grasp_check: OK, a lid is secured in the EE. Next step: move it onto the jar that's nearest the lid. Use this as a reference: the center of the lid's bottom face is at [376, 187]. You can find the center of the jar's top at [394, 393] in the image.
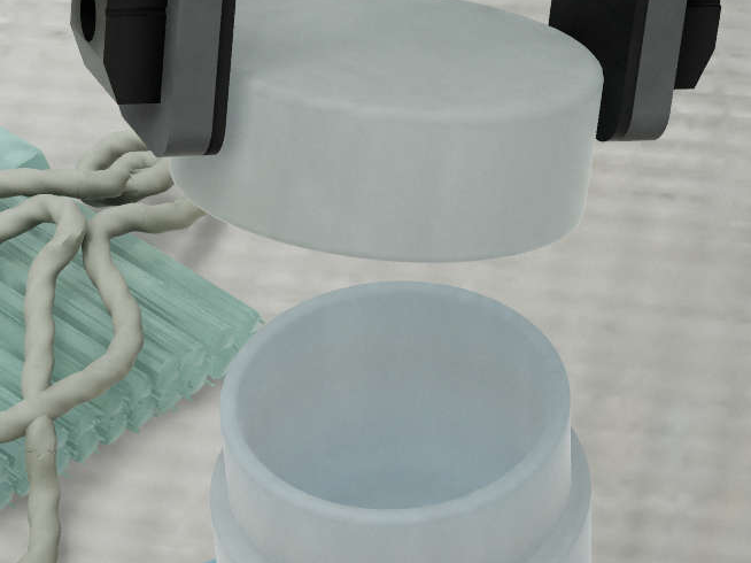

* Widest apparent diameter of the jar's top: 355 px
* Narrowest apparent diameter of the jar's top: 240 px
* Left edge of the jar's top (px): [216, 403]
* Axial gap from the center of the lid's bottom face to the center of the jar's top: 34.1 mm
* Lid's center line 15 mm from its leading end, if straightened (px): [370, 88]
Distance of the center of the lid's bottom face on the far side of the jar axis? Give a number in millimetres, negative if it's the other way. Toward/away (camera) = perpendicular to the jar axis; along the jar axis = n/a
0.0
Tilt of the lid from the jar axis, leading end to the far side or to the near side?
Near side
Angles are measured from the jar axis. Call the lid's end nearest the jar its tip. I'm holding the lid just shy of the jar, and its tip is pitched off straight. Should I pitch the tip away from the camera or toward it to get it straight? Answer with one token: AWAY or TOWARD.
AWAY
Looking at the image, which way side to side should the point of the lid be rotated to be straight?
Right
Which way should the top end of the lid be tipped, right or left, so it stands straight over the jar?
It should be tipped left.
